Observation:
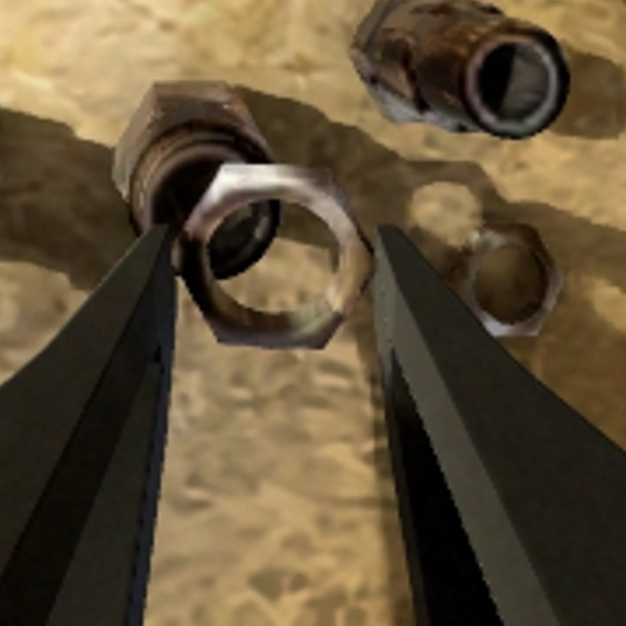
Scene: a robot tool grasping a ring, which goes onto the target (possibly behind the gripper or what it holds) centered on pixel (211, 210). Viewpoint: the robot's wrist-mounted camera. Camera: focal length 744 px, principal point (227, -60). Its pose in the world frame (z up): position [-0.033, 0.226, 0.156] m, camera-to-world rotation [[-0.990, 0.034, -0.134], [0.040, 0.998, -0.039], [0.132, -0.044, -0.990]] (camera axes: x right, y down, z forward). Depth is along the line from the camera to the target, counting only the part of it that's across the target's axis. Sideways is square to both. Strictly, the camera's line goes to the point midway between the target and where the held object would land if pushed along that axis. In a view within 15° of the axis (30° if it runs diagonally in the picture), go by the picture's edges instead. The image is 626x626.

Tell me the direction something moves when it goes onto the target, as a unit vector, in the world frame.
[0.00, 0.00, -1.00]
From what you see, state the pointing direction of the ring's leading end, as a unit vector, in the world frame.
[-0.19, -0.15, -0.97]
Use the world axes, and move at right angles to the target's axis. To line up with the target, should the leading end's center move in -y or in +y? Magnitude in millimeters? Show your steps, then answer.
Move right ≈ -5.8 mm, along [-0.93, -0.37, 0.00]
Move away from the camera ≈ -6.9 mm, along [-0.37, 0.93, 0.00]
y: -5.8 × -0.37 + -6.9 × 0.93 = -4.3 mm
=> 4.3 mm -y
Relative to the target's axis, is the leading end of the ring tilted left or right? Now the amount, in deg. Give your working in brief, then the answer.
Leading end at (273, 250)
10 mm back along its center line: (273, 291)
If it were straight, that would be at (288, 278)
The difference has a component of 18.5 px left
At about 7.81 px/mm, that's 18.5 / 7.81 = 2.4 mm
Its back end leans asin(2.4 / 10) = 14° that way, so its leading end points right
=> 14° right
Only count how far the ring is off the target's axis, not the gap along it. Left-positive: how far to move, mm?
5.8 mm
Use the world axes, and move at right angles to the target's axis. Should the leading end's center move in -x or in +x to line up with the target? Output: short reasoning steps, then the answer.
Move right ≈ -5.8 mm, along [-0.93, -0.37, 0.00]
Move away from the camera ≈ -6.9 mm, along [-0.37, 0.93, 0.00]
x: -5.8 × -0.93 + -6.9 × -0.37 = 7.9 mm
=> +x
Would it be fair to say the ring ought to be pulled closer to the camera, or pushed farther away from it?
pulled
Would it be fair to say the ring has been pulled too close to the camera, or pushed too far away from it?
pushed
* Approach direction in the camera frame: [-0.13, 0.04, 0.99]
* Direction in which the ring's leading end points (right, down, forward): [0.06, -0.12, 0.99]
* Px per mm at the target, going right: 6.8
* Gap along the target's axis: 6.3 mm
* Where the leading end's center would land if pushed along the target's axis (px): (265, 234)
